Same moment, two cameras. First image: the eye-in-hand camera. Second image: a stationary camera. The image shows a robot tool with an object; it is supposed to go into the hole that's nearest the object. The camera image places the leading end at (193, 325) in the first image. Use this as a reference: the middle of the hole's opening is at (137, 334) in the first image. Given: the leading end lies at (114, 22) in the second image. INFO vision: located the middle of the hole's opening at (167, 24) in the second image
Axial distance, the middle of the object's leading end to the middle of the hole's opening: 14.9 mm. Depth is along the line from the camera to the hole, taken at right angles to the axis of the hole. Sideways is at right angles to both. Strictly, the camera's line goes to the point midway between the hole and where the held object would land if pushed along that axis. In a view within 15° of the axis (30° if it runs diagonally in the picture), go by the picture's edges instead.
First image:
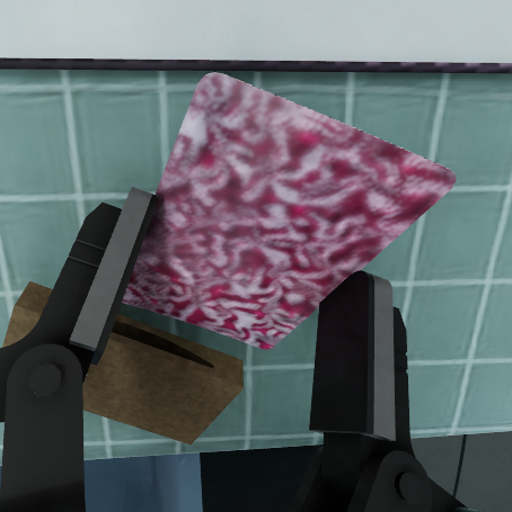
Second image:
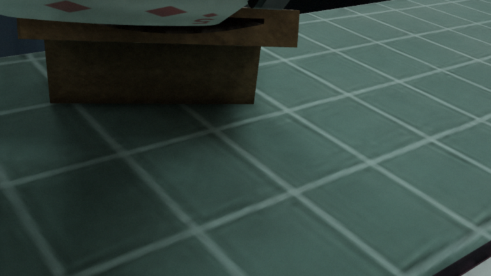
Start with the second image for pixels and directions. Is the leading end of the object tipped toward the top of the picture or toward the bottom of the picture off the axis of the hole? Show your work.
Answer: Leading end at (114, 22)
20 mm back along its center line: (118, 8)
If it were straight, that would be at (112, 25)
The difference has a component of 17.3 px toward the top of the picture
At about 4.41 px/mm, that's 17.3 / 4.41 = 3.9 mm
Its rear end leans asin(3.9 / 20) = 11° that way, so its leading end points toward the bottom of the picture
Final answer: Down
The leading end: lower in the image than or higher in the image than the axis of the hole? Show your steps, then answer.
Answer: Leading end at (114, 22), hole at (167, 24)
Gap along the axis ≈ 14.9 mm
Pushed straight in, it lands at (115, 20)
Its miss has a component of 4.4 px toward the top of the picture
Scale that way ≈ 3.41 px/mm
Offset = 4.4 / 3.41 = 1.3 mm
Final answer: Higher
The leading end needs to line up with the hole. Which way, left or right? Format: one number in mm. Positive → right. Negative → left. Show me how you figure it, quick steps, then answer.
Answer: Leading end at (114, 22), hole at (167, 24)
Gap along the axis ≈ 14.9 mm
Pushed straight in, it lands at (115, 20)
Its miss has a component of 51.1 px left
Scale that way ≈ 3.38 px/mm
Offset = 51.1 / 3.38 = 15.1 mm
Final answer: +15.1
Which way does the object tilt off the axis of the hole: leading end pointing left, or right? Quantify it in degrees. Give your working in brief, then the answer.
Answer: Leading end at (114, 22)
20 mm back along its center line: (118, 8)
If it were straight, that would be at (112, 25)
The difference has a component of 6.6 px right
At about 4.42 px/mm, that's 6.6 / 4.42 = 1.5 mm
Its rear end leans asin(1.5 / 20) = 4° that way, so its leading end points left
Final answer: Left, 4 degrees
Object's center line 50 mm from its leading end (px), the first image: (258, 236)
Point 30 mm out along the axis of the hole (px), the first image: (170, 279)
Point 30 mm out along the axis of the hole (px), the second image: (175, 29)
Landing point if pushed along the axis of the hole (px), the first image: (176, 349)
